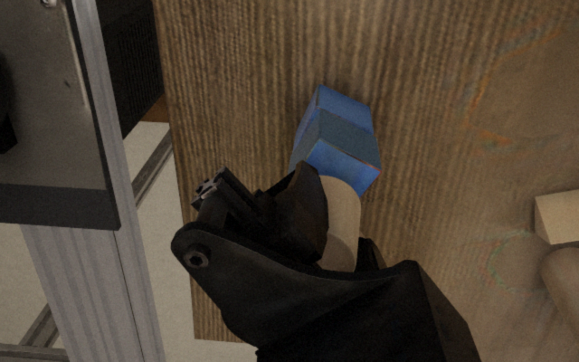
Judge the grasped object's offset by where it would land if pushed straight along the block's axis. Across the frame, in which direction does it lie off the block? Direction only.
left
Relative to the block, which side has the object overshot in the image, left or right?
Left
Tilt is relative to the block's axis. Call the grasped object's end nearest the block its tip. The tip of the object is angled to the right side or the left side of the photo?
It is angled to the right side.
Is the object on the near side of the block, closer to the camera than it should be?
No
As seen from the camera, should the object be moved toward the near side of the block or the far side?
near
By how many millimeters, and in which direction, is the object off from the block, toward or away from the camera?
3.2 mm away from the camera
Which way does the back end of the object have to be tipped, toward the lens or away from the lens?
Toward the lens
